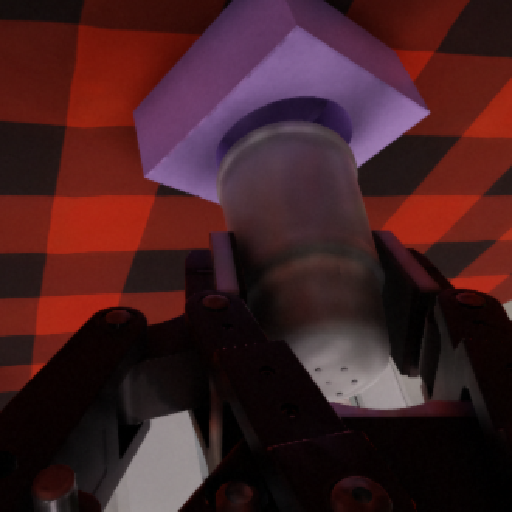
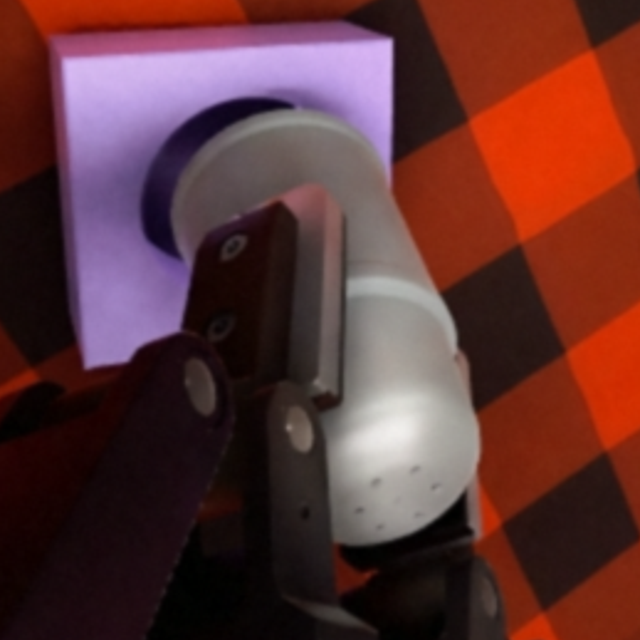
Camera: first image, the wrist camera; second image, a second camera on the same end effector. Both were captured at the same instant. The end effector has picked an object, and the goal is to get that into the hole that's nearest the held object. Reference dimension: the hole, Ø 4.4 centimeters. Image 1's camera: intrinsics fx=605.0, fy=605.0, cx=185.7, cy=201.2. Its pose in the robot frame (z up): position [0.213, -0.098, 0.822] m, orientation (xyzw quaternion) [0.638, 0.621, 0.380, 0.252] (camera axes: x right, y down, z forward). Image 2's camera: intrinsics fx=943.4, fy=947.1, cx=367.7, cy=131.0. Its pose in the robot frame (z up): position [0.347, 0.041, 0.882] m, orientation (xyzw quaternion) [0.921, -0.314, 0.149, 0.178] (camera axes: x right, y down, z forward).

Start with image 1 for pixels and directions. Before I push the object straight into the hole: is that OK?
Not yet. Tilt the object's rear end 4° to the right and 16° further from the camera, pivoting on its leading end. Shift the object 2.6 mm to the right and 3.8 mm nearer to the camera. Then push it straight in.
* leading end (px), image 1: [285, 178]
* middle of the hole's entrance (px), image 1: [283, 148]
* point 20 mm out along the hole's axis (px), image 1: [302, 199]
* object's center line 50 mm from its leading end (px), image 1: [312, 302]
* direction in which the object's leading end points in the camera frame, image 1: [-0.01, -0.64, 0.76]
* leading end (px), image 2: [281, 202]
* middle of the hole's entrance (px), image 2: [249, 201]
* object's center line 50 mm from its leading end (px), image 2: [350, 381]
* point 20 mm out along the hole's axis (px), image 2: [278, 234]
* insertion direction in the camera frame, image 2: [-0.39, -0.23, 0.89]
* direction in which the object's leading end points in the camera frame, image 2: [-0.29, -0.49, 0.82]
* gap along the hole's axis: 8.0 mm
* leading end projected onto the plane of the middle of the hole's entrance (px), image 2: [269, 190]
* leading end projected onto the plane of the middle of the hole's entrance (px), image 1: [278, 158]

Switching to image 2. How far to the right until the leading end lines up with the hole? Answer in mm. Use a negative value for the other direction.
-4.3
